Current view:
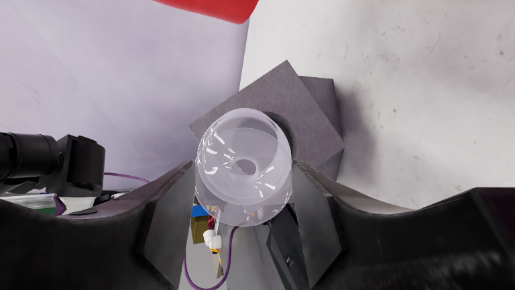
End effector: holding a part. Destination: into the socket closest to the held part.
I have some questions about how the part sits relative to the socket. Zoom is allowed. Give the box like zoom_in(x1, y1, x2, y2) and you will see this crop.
zoom_in(130, 30, 340, 240)
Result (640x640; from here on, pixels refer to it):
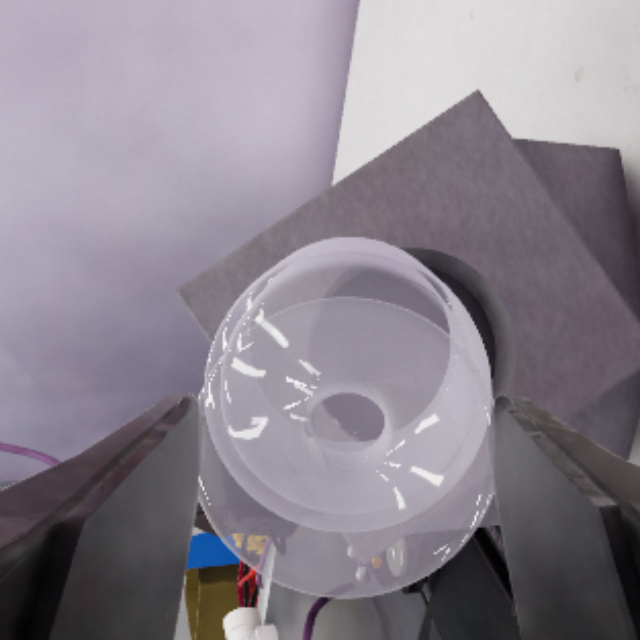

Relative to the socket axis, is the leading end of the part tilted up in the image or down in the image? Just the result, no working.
Up

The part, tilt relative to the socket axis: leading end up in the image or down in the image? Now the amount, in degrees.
13° up

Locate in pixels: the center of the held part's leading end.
(350, 345)

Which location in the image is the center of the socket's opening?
(412, 351)

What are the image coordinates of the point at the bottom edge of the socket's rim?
(413, 456)

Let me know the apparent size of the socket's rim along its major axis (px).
209

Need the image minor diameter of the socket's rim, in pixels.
206

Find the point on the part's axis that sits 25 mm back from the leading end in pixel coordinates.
(350, 360)

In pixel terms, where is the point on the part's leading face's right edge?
(457, 346)

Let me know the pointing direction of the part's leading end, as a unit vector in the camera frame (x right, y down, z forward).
[-0.04, -0.18, 0.98]

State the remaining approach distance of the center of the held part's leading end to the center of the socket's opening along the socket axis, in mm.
Can't tell exactly when looking along the axis: roughly 3 to 33 mm. A side view would settle it.

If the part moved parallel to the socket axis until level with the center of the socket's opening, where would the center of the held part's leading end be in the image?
(348, 349)

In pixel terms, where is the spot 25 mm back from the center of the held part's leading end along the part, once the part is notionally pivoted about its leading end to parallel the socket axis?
(353, 341)

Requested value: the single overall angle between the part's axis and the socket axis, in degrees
13
